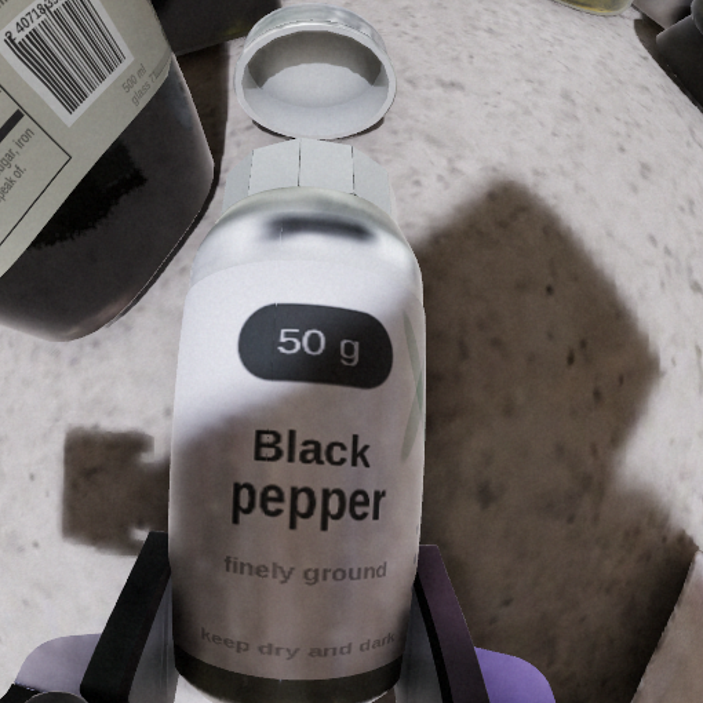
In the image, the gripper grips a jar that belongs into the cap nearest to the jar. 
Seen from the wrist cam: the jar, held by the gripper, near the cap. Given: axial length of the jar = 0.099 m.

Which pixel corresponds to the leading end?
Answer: [309, 197]
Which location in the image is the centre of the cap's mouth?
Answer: [315, 87]
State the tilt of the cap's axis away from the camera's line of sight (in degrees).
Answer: 37 degrees
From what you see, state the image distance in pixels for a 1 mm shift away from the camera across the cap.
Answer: 2.8
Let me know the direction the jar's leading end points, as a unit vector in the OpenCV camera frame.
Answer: [0.06, -0.99, 0.14]
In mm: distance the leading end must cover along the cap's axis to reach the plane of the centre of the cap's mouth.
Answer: 38.5 mm
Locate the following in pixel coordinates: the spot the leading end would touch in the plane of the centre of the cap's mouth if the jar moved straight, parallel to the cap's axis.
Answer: [308, 92]
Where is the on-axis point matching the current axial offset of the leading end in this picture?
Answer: [318, 191]
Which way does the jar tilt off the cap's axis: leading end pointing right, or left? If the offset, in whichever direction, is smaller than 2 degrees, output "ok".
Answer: ok
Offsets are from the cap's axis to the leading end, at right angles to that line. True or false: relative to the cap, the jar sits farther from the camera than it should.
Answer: True
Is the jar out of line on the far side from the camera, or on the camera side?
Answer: On the far side from the camera, 2.1 mm.
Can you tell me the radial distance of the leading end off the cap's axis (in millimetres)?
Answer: 2.8 mm
